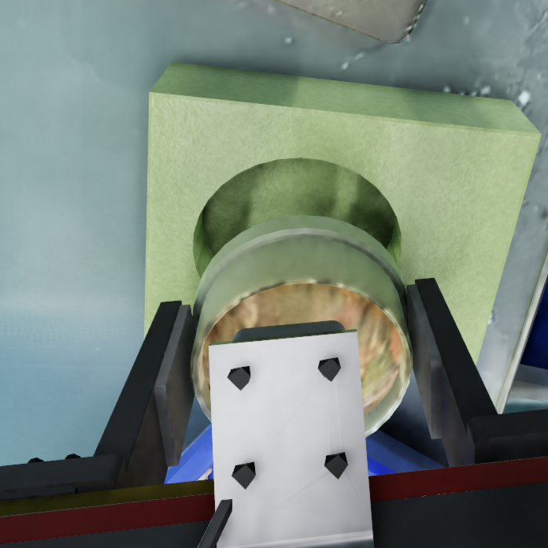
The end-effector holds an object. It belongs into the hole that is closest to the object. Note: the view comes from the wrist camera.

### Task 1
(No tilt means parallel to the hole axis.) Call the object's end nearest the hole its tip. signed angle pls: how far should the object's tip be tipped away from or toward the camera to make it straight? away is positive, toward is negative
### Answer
-3.6°
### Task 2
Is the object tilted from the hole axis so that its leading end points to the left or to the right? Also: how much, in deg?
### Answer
1.2° left
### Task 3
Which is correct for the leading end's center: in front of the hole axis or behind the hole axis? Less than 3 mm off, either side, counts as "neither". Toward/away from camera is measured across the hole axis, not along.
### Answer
behind
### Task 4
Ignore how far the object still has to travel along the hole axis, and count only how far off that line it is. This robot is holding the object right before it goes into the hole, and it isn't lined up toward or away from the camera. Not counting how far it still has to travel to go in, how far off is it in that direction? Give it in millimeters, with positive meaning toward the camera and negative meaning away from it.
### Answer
-16.5 mm
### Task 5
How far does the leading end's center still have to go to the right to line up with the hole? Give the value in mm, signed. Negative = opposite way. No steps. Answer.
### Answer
-2.0
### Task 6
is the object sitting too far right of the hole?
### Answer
yes
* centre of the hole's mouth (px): [298, 250]
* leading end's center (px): [302, 306]
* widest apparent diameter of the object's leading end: 209 px
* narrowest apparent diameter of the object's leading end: 176 px
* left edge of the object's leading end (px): [195, 307]
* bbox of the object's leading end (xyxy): [196, 214, 405, 390]
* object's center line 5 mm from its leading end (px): [302, 316]
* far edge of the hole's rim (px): [296, 333]
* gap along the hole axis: 9.6 mm
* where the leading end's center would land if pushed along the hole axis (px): [302, 288]
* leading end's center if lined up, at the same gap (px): [297, 267]
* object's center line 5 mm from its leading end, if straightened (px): [302, 316]
